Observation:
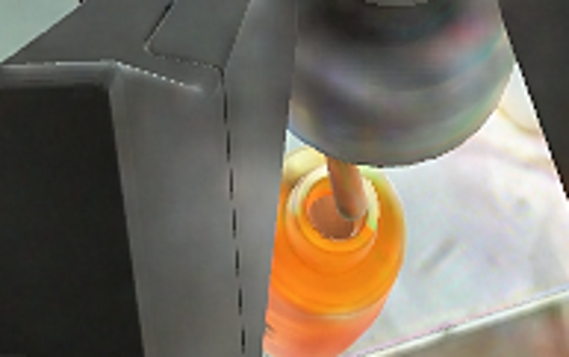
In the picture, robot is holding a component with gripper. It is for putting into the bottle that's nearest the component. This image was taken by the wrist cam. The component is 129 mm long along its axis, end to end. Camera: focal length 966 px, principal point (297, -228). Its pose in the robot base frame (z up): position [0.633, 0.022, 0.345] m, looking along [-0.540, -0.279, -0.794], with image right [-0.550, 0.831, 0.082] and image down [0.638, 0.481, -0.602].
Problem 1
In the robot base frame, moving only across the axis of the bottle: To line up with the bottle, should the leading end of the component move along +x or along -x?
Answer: -x
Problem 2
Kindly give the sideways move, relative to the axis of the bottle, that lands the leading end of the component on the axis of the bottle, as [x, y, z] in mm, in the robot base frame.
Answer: [-6.0, -3.1, 0.0]
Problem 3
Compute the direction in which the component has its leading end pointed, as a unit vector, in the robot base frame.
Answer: [-0.02, 0.10, -0.99]
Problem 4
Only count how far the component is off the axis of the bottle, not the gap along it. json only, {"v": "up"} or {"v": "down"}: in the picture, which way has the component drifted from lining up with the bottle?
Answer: {"v": "down"}
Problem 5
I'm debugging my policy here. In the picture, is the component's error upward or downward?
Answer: Downward
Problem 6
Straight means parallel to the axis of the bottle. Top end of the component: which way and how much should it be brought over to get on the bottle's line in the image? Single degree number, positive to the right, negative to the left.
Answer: 6°
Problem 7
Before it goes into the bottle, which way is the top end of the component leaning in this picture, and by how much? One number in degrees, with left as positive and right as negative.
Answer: 6°
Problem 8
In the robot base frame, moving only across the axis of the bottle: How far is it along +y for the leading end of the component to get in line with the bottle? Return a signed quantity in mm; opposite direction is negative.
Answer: -3.1
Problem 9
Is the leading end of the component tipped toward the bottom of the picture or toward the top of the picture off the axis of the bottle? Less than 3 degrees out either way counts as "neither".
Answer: neither
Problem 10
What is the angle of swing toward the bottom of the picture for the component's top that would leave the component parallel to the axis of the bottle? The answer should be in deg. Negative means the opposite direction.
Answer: 2
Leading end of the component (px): (351, 204)
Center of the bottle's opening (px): (337, 206)
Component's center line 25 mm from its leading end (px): (354, 167)
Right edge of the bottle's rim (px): (367, 207)
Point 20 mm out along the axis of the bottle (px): (347, 184)
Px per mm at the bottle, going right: 4.1
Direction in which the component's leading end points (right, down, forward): [0.02, 0.63, 0.77]
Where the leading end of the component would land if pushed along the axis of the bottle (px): (334, 237)
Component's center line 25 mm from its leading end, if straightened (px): (367, 172)
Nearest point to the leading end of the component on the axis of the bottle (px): (353, 171)
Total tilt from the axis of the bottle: 6 degrees
